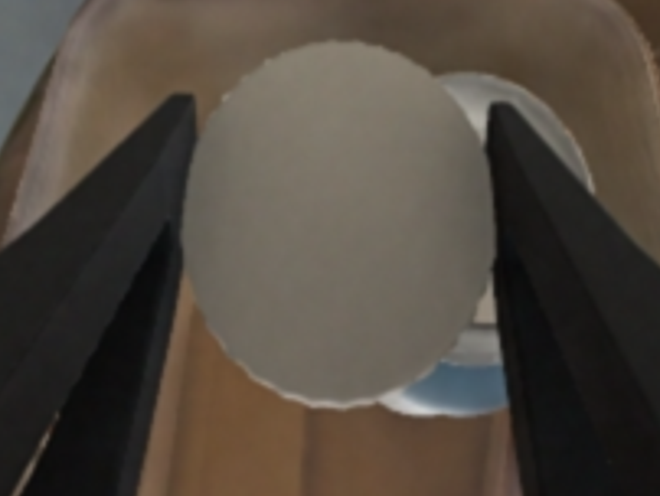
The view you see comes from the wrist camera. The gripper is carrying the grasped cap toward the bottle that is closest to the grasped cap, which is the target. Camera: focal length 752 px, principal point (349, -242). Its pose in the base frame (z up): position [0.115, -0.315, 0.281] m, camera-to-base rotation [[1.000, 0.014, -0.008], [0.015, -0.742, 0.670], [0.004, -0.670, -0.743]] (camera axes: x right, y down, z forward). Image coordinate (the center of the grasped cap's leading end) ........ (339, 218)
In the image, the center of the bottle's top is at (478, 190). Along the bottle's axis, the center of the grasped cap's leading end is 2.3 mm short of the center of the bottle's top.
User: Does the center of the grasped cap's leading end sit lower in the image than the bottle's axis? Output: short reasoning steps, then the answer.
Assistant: Bottom at (339, 218), bottle at (478, 190)
Gap along the axis ≈ 2.3 mm
Pushed straight on, it lands at (339, 222)
Its miss has a component of 31.9 px down in the image
Scale that way ≈ 7.81 px/mm
Offset = 31.9 / 7.81 = 4.1 mm
Final answer: yes

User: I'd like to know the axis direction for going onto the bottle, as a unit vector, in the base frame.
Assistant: [0.00, 0.00, -1.00]

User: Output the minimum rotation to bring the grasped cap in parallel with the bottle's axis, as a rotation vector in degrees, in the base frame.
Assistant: [0, 0, 0]

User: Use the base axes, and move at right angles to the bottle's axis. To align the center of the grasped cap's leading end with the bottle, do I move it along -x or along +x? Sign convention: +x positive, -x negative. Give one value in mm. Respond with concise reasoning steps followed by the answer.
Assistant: Move right ≈ 20.5 mm, along [1.00, 0.02, 0.00]
Move down in the image ≈ -4.1 mm, along [0.02, -1.00, 0.00]
x: 20.5 × 1.0 + -4.1 × 0.02 = 20.4 mm
Final answer: 20.4

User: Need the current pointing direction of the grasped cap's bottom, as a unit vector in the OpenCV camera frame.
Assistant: [-0.01, 0.67, 0.74]

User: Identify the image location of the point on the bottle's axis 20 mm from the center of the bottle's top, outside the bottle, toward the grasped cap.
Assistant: (498, 152)

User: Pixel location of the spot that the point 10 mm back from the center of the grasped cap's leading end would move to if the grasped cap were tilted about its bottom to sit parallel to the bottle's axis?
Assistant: (339, 202)
